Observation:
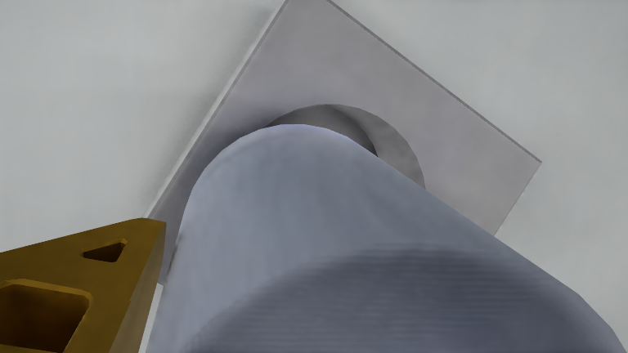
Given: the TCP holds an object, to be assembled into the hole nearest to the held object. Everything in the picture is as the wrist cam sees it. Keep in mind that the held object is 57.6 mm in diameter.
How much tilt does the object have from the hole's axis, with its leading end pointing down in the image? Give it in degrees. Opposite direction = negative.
3

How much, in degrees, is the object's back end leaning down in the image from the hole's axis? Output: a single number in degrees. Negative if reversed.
-3

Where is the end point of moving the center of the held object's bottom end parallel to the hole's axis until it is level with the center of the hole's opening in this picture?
[288, 223]

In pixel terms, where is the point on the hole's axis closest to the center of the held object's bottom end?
[336, 218]

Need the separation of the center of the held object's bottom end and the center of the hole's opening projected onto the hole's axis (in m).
0.009 m

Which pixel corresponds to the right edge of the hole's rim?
[426, 205]

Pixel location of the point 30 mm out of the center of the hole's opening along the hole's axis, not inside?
[360, 240]

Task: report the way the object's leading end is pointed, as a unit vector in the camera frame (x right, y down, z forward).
[-0.13, -0.12, 0.99]

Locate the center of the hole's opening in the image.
[328, 210]

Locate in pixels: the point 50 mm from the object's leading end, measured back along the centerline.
[319, 299]

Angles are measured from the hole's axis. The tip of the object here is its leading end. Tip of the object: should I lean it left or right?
Left.

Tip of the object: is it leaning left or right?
Right.

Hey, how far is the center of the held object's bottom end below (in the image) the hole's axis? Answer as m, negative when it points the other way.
0.003
